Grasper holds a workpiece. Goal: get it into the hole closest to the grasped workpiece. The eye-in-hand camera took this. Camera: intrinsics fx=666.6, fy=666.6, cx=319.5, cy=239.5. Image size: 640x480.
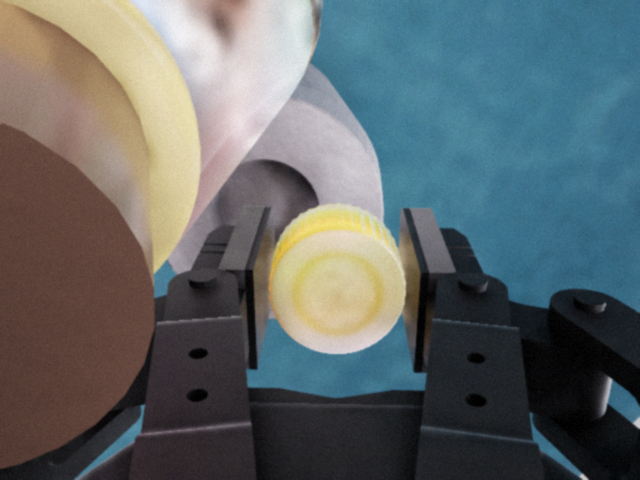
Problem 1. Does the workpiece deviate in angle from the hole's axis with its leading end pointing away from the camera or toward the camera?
away
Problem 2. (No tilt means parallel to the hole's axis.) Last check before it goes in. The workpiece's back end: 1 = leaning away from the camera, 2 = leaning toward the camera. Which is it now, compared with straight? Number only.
2
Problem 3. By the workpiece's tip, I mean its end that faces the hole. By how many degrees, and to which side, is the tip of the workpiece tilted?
2° to the left
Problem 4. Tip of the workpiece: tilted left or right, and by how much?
Left by 2°
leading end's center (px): [336, 264]
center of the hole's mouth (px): [265, 213]
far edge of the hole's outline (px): [252, 262]
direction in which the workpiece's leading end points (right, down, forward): [0.00, -0.29, 0.96]
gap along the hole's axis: 29.9 mm
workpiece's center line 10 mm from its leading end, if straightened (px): [334, 280]
